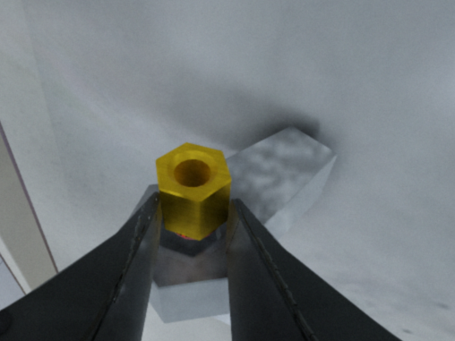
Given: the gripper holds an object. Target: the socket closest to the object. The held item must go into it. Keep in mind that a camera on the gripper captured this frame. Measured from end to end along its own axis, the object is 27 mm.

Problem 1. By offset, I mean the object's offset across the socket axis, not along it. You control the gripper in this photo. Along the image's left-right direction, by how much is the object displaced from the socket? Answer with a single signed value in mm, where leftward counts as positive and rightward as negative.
-2.5 mm
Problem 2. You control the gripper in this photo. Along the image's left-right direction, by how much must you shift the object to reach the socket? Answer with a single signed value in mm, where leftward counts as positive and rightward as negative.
+2.5 mm
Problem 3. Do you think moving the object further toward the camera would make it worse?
Yes
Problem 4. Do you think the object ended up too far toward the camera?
Yes
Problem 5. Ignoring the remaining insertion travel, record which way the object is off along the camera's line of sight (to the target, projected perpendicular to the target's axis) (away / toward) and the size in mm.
Toward, 1.9 mm
